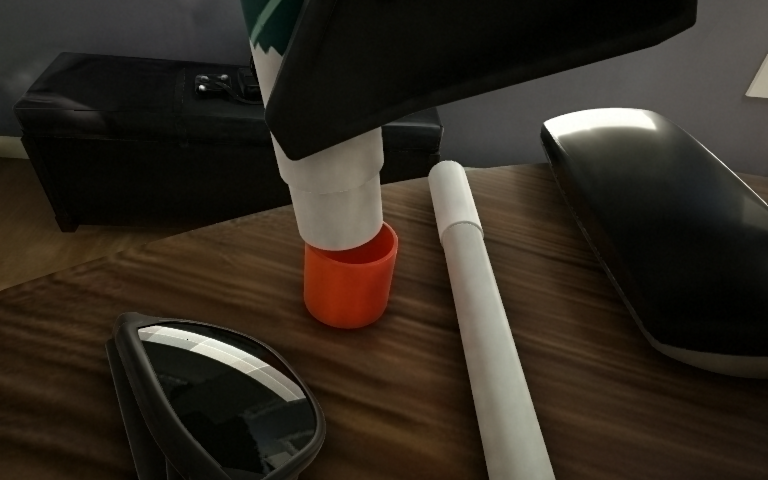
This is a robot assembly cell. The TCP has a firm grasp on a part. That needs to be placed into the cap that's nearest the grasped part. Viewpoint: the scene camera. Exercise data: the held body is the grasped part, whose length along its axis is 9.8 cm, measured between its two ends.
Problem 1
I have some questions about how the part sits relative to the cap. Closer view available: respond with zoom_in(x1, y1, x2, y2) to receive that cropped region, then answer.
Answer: zoom_in(230, 140, 430, 340)
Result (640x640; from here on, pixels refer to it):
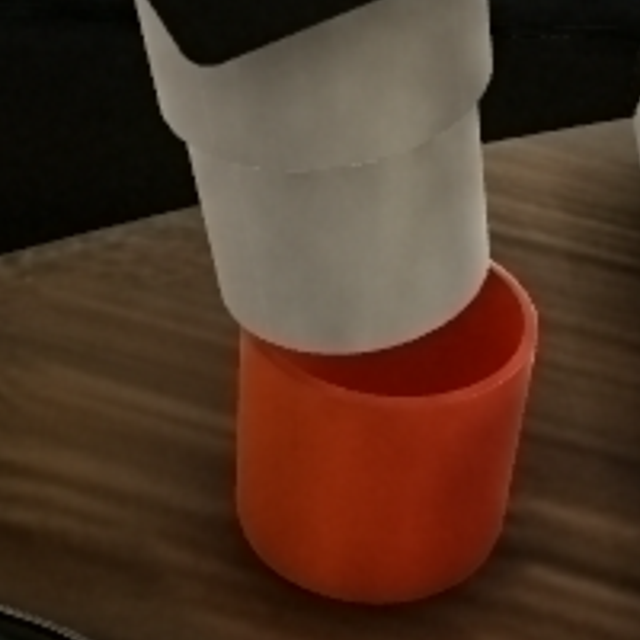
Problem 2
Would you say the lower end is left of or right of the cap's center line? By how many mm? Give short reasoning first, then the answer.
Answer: Lower end at (354,264), cap at (391,310)
Gap along the axis ≈ 5.3 mm
Pushed straight in, it lands at (350,312)
Its miss has a component of 40.8 px left
Scale that way ≈ 11.23 px/mm
Offset = 40.8 / 11.23 = 3.6 mm
Final answer: 3.6 mm left
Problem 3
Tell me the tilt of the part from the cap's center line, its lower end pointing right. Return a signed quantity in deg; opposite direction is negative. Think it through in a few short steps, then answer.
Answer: Lower end at (354,264)
20 mm back along its center line: (324,66)
If it were straight, that would be at (372,60)
The difference has a component of 47.1 px left
At about 12.65 px/mm, that's 47.1 / 12.65 = 3.7 mm
Its back end leans asin(3.7 / 20) = 11° that way, so its lower end points right
Final answer: 11
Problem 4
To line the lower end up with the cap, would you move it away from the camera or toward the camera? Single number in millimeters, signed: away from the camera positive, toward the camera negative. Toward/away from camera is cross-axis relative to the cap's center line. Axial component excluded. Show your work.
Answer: Lower end at (354,264), cap at (391,310)
Gap along the axis ≈ 5.3 mm
Pushed straight in, it lands at (350,312)
Its miss has a component of 5.8 px toward the camera
Scale that way ≈ 6.73 px/mm
Offset = 5.8 / 6.73 = 0.9 mm
Final answer: 0.9
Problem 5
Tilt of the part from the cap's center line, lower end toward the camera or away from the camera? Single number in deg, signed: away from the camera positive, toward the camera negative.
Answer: 4
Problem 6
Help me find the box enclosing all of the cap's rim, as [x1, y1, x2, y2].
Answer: [258, 234, 524, 395]
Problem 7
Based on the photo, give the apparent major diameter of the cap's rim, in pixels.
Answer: 269
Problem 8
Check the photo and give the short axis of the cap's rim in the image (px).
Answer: 159
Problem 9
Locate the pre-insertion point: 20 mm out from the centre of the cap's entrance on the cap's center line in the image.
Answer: (412,117)
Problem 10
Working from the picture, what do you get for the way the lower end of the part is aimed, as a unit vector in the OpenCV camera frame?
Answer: [0.06, 0.76, 0.65]
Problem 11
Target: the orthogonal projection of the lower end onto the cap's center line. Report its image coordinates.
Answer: (396,262)
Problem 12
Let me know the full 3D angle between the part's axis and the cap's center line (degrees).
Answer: 11
